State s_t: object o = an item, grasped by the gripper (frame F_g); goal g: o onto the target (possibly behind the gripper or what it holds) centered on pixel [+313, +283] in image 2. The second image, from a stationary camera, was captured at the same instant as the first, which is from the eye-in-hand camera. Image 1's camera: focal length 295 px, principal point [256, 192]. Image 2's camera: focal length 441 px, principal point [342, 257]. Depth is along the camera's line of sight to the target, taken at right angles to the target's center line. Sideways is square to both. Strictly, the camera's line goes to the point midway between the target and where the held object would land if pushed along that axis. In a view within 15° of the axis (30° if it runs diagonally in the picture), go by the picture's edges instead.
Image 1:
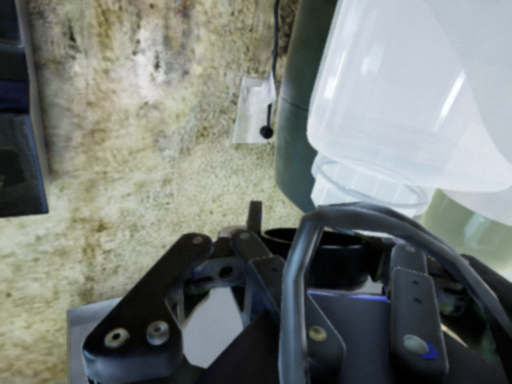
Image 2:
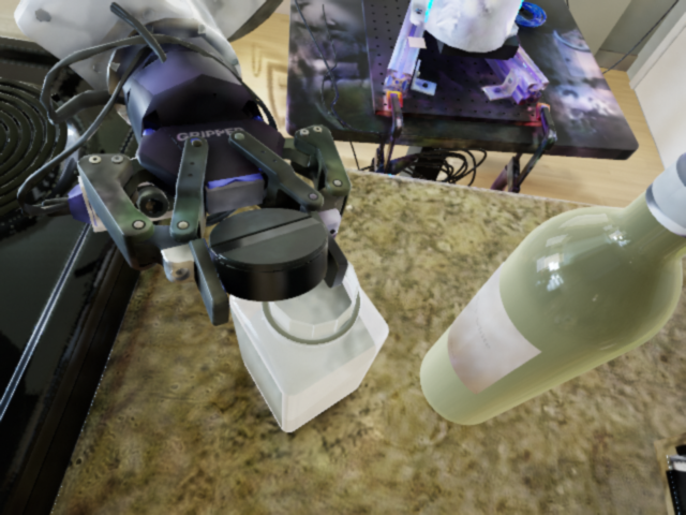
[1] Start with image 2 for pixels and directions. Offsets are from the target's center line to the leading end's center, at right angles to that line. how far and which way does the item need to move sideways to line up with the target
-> 21.9 mm right

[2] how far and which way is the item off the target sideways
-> 21.9 mm left

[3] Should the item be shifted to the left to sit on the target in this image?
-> No

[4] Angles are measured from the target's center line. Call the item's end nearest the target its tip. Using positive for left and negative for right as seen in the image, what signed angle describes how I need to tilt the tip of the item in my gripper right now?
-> 4°

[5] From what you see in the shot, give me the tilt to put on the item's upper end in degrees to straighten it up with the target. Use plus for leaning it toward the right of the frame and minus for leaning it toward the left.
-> 4°

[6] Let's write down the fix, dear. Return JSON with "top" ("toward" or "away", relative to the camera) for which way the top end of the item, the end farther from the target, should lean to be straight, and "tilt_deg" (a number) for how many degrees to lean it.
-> {"top": "toward", "tilt_deg": 27}
